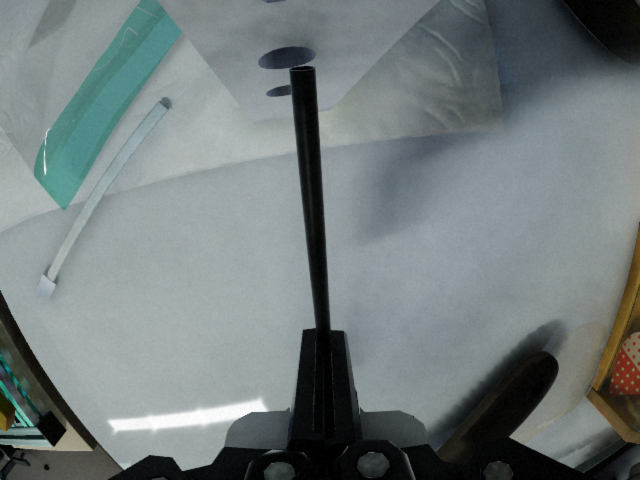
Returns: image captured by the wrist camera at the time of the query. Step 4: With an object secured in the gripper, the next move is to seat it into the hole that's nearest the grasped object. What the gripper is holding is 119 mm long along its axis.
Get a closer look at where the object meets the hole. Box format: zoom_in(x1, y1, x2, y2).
zoom_in(140, 0, 410, 270)
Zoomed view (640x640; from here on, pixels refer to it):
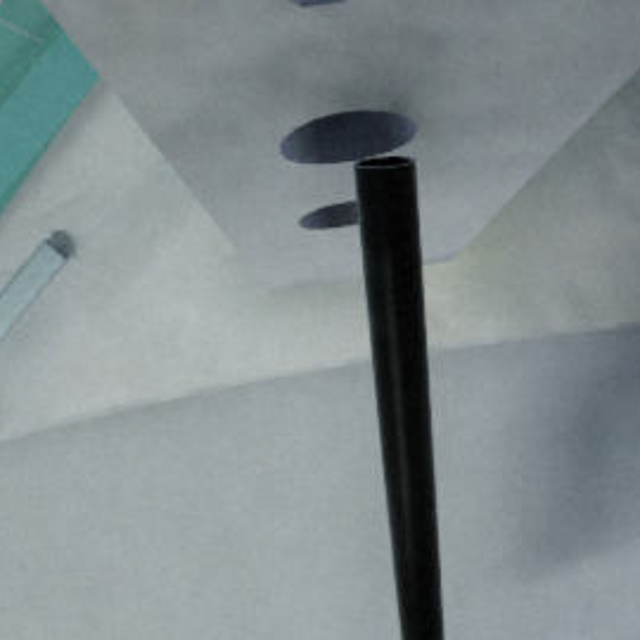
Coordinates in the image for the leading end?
(384, 161)
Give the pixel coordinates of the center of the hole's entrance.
(349, 138)
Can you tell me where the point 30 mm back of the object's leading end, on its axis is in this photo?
(417, 570)
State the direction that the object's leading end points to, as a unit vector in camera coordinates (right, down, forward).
[-0.06, -0.78, -0.63]
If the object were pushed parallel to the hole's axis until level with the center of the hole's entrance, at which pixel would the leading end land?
(379, 134)
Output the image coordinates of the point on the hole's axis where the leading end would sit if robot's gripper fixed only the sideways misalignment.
(354, 165)
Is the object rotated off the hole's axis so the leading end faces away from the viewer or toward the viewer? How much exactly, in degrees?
Toward, 24°
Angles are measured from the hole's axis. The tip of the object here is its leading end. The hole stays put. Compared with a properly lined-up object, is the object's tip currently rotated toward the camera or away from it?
The tip is rotated 24° toward the camera.
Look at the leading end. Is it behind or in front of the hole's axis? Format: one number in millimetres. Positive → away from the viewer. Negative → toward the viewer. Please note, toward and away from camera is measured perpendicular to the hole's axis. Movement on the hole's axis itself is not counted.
0
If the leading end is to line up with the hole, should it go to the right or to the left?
Left
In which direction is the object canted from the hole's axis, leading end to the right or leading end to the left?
Right
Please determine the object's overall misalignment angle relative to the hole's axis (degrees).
25°
